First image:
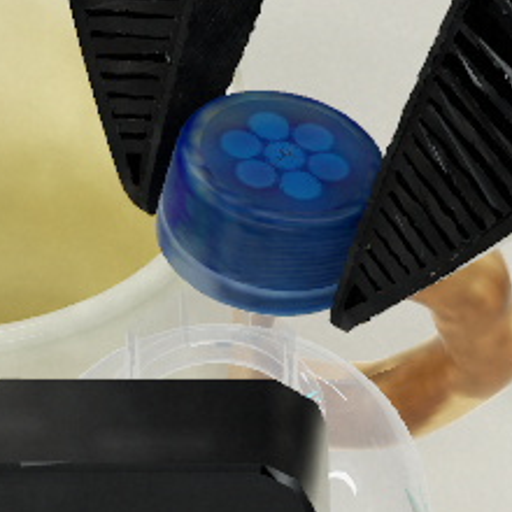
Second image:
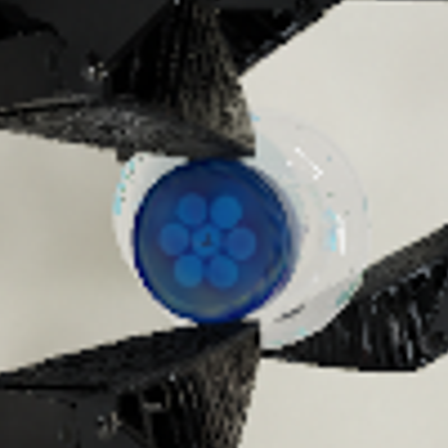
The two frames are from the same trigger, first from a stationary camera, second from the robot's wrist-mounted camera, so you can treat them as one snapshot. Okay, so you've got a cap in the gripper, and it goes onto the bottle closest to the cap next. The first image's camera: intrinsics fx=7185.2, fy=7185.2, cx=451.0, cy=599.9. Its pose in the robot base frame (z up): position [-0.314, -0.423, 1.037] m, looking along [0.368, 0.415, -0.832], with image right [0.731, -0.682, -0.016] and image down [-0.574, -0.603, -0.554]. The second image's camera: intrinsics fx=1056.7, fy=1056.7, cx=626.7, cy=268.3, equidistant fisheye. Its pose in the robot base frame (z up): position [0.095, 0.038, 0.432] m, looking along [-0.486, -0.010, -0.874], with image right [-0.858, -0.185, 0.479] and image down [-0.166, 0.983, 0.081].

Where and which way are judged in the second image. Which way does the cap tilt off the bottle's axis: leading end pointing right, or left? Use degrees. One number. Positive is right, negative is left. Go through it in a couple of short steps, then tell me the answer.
Leading end at (224,240)
10 mm back along its center line: (214,240)
If it were straight, that would be at (230,243)
The difference has a component of 15.9 px left
At about 5.21 px/mm, that's 15.9 / 5.21 = 3.1 mm
Its rear end leans asin(3.1 / 10) = 18° that way, so its leading end points right
Answer: 18
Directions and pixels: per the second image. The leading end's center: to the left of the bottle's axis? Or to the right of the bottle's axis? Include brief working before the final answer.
Leading end at (224,240), bottle at (278,237)
Gap along the axis ≈ 13.0 mm
Pushed straight on, it lands at (216,236)
Its miss has a component of 61.1 px left
Scale that way ≈ 4.65 px/mm
Offset = 61.1 / 4.65 = 13.1 mm
Answer: left
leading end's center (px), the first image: (262,243)
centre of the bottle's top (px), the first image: (209,358)
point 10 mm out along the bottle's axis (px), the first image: (205,317)
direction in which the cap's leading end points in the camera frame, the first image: [-0.20, 0.71, 0.67]
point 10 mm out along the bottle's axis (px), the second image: (286,239)
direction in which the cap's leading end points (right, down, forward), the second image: [-0.19, -0.04, 0.98]
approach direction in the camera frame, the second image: [-0.48, -0.08, 0.87]
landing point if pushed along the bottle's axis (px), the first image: (266,298)
